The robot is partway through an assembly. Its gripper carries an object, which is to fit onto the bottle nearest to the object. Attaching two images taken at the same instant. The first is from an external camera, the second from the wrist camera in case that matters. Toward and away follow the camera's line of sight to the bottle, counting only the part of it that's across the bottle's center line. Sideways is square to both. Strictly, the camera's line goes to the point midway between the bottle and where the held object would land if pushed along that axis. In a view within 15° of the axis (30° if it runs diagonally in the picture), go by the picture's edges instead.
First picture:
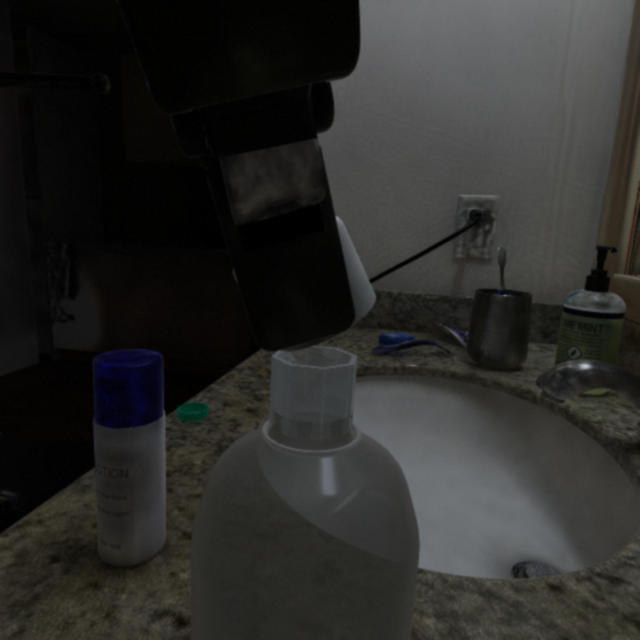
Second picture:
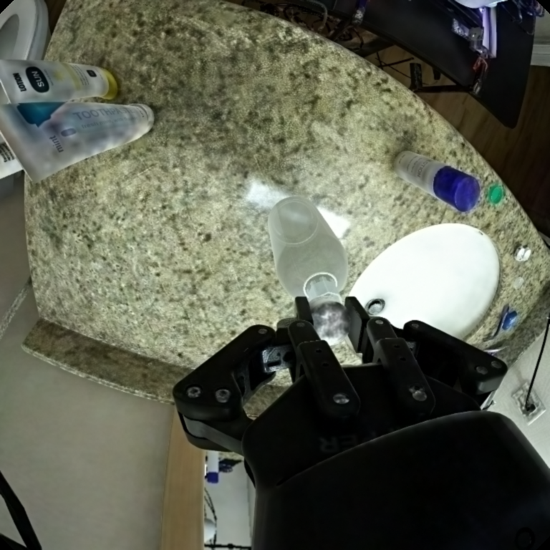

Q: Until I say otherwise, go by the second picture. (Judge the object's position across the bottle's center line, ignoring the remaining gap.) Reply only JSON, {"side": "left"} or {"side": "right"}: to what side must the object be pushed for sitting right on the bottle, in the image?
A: {"side": "right"}
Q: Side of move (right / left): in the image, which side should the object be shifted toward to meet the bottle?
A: Right
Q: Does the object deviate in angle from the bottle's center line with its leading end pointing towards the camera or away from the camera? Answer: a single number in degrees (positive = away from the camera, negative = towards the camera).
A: 29
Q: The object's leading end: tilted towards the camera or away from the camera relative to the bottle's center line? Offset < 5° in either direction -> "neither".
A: Away
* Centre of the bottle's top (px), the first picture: (315, 355)
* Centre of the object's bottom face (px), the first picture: (322, 317)
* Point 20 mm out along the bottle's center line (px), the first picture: (318, 280)
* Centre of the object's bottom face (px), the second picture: (323, 316)
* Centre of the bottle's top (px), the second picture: (327, 304)
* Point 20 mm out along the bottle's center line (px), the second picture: (334, 323)
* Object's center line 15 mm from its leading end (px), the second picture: (327, 321)
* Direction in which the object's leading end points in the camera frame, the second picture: [0.01, -0.08, 1.00]
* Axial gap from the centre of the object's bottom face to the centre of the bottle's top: 11.3 mm
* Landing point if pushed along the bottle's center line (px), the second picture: (319, 305)
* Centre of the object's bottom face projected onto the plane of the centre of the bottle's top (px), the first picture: (321, 361)
